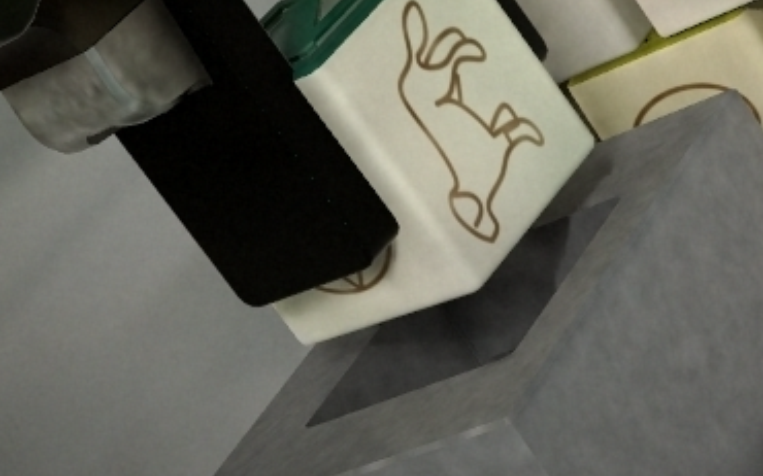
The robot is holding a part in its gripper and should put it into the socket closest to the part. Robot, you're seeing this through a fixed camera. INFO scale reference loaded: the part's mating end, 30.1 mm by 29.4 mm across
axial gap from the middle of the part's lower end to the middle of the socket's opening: 5.3 mm
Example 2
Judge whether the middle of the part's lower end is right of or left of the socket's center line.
right
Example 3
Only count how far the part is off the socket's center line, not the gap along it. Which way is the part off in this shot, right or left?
It's off to the right.
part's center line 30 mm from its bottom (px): [301, 35]
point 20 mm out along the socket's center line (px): [363, 170]
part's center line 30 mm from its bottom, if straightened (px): [302, 34]
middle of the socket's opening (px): [463, 311]
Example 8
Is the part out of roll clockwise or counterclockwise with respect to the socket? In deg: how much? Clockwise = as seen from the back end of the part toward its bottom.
clockwise, 5°
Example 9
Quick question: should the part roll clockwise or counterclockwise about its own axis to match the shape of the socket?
counterclockwise
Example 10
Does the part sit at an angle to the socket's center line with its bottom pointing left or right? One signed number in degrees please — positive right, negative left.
0
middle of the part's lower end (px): [452, 246]
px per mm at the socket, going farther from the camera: 2.7
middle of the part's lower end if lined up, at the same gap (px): [437, 274]
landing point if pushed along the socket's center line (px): [478, 283]
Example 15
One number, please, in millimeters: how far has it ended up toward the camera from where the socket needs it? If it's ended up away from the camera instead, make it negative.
-5.6 mm
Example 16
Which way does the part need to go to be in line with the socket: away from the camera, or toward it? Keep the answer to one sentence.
It needs to go toward the camera.
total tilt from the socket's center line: 0°
